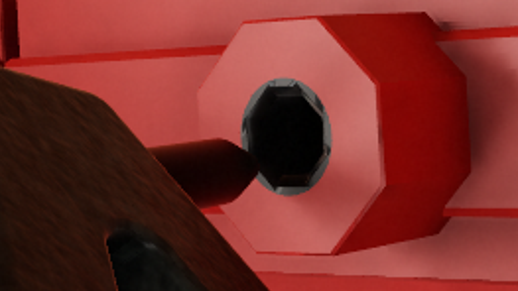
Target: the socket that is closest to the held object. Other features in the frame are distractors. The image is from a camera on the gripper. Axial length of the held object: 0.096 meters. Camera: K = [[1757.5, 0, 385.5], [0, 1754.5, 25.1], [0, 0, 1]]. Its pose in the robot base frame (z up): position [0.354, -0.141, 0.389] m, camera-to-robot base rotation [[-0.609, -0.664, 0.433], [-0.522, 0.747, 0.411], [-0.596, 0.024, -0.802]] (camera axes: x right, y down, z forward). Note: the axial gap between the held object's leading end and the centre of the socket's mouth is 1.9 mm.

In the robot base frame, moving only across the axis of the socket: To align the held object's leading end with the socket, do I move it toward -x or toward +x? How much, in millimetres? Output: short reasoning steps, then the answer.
Move toward the bottom of the picture ≈ -2.3 mm, along [-0.76, 0.65, 0.00]
Move away from the viewer ≈ -3.2 mm, along [0.65, 0.76, 0.00]
x: -2.3 × -0.76 + -3.2 × 0.65 = -0.3 mm
So: -x, 0.3 mm
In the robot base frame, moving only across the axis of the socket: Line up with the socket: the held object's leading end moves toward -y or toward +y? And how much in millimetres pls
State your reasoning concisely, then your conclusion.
Move toward the bottom of the picture ≈ -2.3 mm, along [-0.76, 0.65, 0.00]
Move away from the viewer ≈ -3.2 mm, along [0.65, 0.76, 0.00]
y: -2.3 × 0.65 + -3.2 × 0.76 = -3.9 mm
So: -y, 3.9 mm
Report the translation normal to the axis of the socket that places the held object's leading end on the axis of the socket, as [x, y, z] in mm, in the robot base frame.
[-0.4, -3.9, 0.0]
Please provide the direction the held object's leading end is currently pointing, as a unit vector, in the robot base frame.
[0.17, 0.18, -0.97]
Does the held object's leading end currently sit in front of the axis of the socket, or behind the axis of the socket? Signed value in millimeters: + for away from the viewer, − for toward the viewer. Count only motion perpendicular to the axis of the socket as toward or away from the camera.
3.2
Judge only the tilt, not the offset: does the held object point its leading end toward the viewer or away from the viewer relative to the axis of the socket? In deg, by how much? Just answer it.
away, 14°
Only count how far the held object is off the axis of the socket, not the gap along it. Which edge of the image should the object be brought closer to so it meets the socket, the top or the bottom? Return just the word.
top
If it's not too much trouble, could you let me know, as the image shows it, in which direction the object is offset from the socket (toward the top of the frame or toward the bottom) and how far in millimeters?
Toward the bottom of the frame, 2.3 mm
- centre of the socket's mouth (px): (285, 136)
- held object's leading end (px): (248, 166)
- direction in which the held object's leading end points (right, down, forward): [0.38, 0.00, 0.92]
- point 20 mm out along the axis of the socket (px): (131, 154)
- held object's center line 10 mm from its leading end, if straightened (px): (173, 176)
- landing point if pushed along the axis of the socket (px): (262, 164)
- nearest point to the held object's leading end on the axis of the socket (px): (272, 138)
